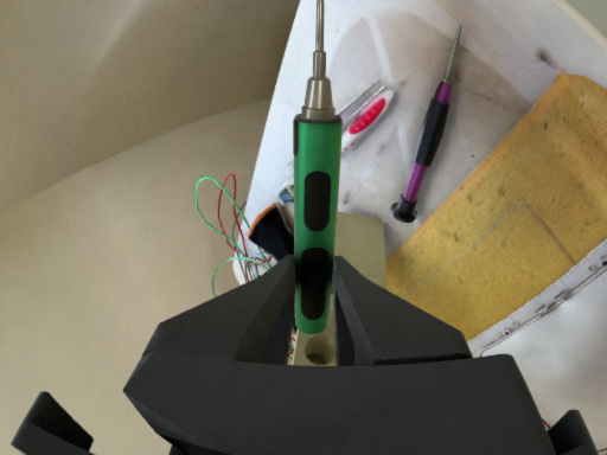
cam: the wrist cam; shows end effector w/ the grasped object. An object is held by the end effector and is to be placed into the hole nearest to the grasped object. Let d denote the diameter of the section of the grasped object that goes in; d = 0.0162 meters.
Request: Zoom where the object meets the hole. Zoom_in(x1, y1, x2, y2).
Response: zoom_in(220, 230, 390, 400)
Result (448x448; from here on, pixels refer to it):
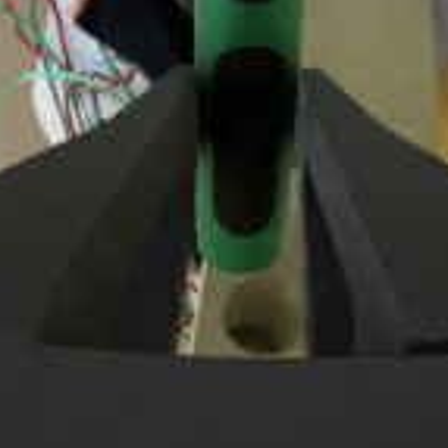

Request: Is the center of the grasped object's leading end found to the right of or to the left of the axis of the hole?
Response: left

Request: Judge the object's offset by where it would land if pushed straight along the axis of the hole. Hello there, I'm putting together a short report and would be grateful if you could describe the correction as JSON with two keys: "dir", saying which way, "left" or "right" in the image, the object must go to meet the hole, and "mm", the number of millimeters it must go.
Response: {"dir": "right", "mm": 9.0}

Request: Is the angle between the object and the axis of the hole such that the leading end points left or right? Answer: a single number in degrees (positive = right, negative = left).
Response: 9.0

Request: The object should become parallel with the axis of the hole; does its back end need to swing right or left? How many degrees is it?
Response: right, 9.0°

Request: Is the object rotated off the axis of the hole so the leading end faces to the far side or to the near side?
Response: near side

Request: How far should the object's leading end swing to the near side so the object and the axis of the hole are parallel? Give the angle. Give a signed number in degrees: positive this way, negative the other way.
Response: -12.9

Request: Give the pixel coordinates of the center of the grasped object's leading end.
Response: [240, 244]

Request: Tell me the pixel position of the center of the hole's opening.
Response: [264, 315]

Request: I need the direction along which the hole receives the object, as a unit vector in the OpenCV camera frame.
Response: [-0.09, 0.69, 0.72]

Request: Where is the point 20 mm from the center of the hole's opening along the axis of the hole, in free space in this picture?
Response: [279, 278]

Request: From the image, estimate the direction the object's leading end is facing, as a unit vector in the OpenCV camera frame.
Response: [-0.01, 0.86, 0.52]

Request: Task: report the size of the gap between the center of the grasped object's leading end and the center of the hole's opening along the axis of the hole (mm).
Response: 29.7 mm

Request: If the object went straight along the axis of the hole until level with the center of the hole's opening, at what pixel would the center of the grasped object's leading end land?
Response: [224, 303]
